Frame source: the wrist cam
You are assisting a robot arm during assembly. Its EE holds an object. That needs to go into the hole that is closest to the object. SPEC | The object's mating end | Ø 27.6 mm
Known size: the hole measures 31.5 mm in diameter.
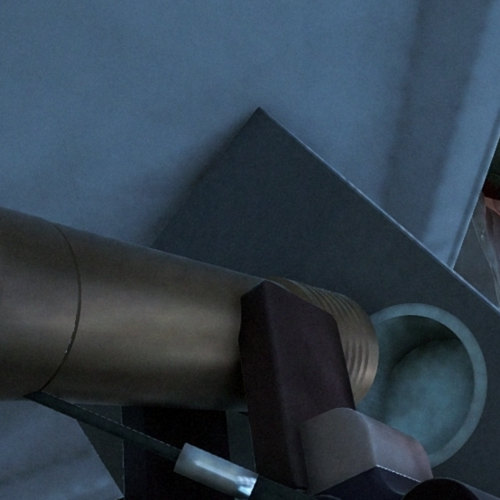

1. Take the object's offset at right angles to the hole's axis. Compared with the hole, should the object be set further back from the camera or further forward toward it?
Further forward
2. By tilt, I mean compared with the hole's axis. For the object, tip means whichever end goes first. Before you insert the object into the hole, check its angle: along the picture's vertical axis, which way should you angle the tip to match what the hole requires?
Down
